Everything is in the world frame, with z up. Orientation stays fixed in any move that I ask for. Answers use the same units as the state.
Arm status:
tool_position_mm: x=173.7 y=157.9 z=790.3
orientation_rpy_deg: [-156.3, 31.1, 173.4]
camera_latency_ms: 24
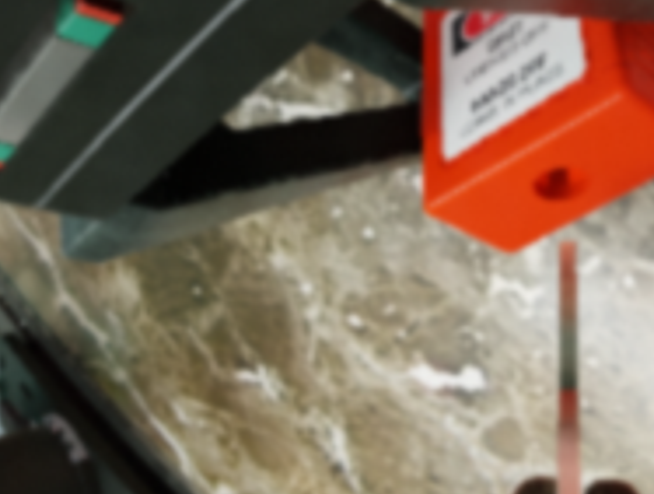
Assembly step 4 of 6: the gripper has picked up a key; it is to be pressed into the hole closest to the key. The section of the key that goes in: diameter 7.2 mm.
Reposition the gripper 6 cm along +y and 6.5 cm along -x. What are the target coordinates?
x=108.7 y=217.9 z=790.3
